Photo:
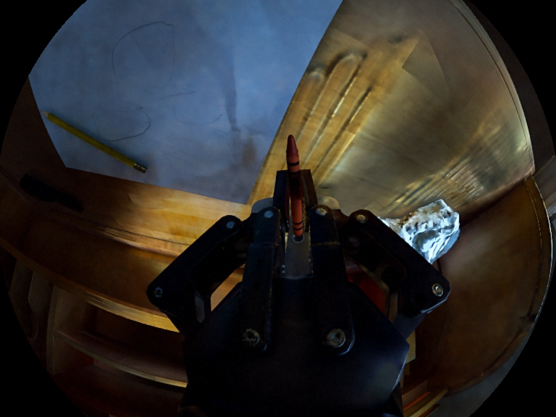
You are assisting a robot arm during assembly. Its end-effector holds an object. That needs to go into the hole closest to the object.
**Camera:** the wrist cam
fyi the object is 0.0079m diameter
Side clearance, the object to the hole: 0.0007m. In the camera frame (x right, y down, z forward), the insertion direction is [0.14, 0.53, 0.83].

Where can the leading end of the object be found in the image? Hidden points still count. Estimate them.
(298, 233)

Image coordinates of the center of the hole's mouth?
(298, 237)

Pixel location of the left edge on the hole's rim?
(293, 237)

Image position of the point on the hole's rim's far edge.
(297, 232)

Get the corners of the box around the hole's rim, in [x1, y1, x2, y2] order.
[293, 232, 303, 242]

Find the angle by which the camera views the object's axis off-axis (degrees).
41

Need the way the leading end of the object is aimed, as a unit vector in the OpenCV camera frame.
[0.11, 0.74, 0.66]

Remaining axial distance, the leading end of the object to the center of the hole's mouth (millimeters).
9.1 mm

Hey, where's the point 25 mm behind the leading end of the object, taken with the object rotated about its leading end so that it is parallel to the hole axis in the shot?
(296, 218)

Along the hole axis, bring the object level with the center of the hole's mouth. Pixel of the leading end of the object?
(298, 237)

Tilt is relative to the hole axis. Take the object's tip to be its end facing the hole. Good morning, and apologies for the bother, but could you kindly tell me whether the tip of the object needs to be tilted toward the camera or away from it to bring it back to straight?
Away

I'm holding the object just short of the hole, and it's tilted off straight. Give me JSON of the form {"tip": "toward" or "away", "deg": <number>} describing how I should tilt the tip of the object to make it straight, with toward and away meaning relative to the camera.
{"tip": "away", "deg": 15}

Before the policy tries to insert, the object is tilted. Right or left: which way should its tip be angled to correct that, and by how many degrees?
Right, 2 degrees

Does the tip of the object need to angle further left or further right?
Further right
